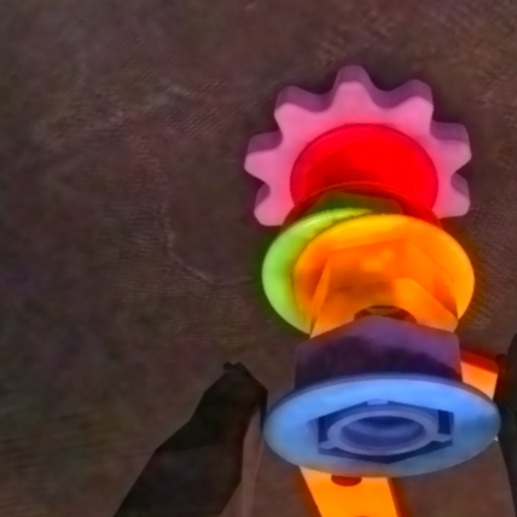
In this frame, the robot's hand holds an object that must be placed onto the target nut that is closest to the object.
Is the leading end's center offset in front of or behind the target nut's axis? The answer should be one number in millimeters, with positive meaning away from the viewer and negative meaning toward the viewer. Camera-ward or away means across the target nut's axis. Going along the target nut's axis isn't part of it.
-9.6
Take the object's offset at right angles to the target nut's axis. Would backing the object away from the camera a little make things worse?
No
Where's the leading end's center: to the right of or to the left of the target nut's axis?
left
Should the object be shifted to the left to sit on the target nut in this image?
No
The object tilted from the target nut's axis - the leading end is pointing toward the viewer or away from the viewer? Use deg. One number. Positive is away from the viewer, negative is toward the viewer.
-11.2
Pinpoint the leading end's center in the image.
x=379, y=361
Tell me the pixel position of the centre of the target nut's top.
x=383, y=331
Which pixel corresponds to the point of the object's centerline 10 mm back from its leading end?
x=381, y=421
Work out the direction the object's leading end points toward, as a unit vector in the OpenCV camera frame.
[-0.03, -0.85, 0.52]
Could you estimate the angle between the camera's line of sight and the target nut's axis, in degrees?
47.0
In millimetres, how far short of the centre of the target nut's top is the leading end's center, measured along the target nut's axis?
15.3 mm
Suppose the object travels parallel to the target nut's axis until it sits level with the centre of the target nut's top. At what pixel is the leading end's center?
x=379, y=292
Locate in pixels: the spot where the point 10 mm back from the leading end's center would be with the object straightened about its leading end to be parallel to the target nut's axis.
x=379, y=414
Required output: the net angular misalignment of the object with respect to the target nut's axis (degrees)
11.4
